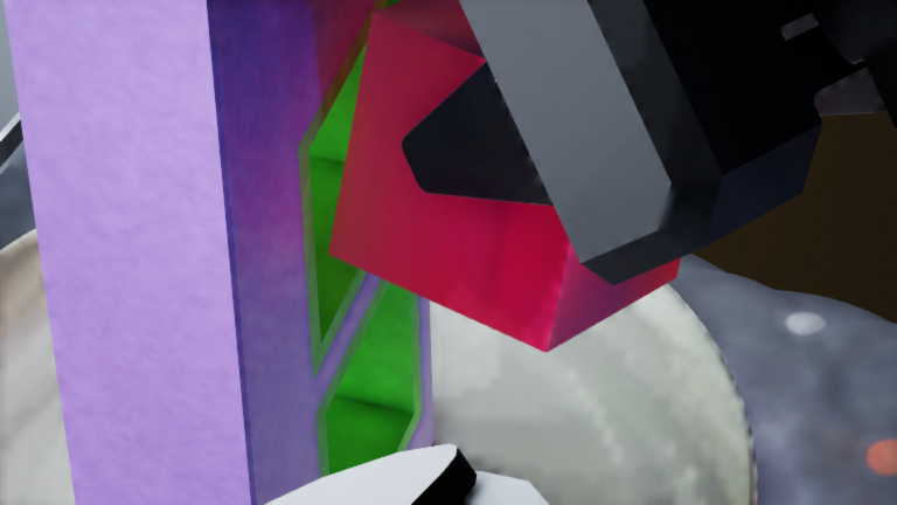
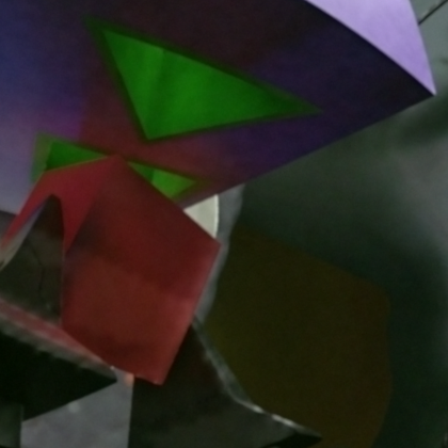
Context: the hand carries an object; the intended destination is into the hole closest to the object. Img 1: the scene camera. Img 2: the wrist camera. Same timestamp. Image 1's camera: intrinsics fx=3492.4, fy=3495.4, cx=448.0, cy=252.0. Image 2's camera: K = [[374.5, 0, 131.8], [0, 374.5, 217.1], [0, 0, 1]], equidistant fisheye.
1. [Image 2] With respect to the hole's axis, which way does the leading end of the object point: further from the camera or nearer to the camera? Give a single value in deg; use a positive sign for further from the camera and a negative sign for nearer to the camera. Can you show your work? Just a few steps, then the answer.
If it were straight, the object would be seen about 75° from end-on
It's seen about 71° from end-on
Its tail end leans 75 - 71 = 4° nearer to the camera, so its leading end points further from the camera
Answer: 4
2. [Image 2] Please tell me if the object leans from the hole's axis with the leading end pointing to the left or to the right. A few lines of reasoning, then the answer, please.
Leading end at (127, 205)
30 mm back along its center line: (88, 283)
If it were straight, that would be at (111, 291)
The difference has a component of 24.1 px to the left
At about 3.03 px/mm, that's 24.1 / 3.03 = 8.0 mm
Its tail end leans asin(8.0 / 30) = 15° that way, so its leading end points to the right
Answer: Right
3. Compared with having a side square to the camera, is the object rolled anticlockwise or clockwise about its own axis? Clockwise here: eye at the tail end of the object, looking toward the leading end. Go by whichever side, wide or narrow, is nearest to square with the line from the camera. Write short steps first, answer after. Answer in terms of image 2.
Across its leading end, its midline runs from (73, 163) to (172, 240)
Square to the camera, that would run from (64, 173) to (190, 237)
So it's rolled about 31° clockwise
Answer: Clockwise
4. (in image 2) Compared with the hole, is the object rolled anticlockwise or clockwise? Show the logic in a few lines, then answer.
Across its leading end, its midline runs from (73, 163) to (172, 240)
Matched to the hole, that would run from (64, 169) to (186, 239)
So it's rolled about 22° clockwise
Answer: Clockwise
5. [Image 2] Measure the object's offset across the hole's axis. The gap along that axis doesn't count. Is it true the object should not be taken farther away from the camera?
No
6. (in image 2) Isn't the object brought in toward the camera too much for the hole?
Yes
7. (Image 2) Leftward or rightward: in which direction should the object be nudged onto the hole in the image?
Leftward
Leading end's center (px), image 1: (420, 103)
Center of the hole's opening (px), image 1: (359, 164)
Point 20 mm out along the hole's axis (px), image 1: (456, 185)
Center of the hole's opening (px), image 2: (108, 182)
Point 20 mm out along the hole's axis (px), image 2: (98, 232)
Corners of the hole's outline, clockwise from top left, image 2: (51, 141), (197, 181), (147, 209), (41, 183)
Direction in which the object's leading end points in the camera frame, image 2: [0.42, -0.85, 0.30]
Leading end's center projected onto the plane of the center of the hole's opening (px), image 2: (132, 175)
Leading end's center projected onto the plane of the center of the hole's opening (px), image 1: (366, 91)
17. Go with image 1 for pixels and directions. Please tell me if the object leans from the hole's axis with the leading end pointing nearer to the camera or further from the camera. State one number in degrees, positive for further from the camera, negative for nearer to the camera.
12
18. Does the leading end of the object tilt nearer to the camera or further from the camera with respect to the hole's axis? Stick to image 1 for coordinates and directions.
Further
